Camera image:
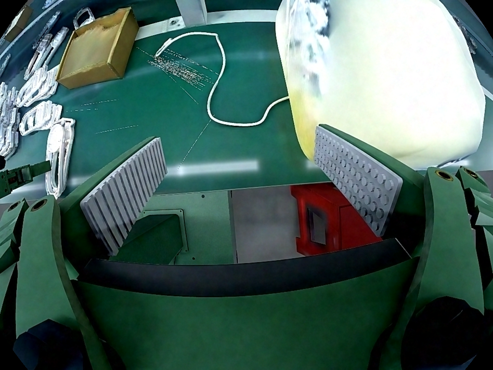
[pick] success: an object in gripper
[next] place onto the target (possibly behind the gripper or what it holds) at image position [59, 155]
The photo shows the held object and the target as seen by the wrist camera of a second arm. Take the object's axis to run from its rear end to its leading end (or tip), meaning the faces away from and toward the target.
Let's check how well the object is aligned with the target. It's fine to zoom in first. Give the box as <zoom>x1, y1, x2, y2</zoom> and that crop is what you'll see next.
<zoom>0, 50, 180, 230</zoom>
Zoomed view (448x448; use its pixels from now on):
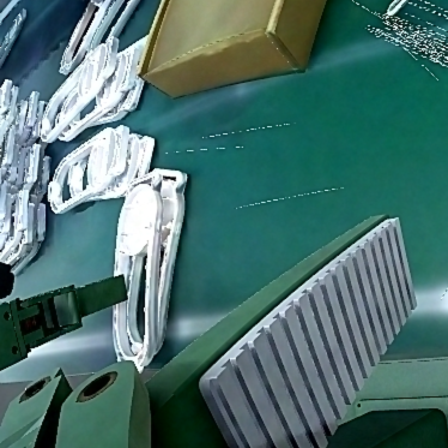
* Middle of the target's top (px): (146, 262)
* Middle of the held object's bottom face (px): (142, 274)
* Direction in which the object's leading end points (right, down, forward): [-0.02, 0.01, 1.00]
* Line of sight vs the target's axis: 54°
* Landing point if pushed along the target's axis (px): (146, 275)
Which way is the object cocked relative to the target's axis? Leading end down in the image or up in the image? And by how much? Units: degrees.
4° down
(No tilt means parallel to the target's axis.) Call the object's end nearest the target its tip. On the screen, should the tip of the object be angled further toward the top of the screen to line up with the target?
Yes
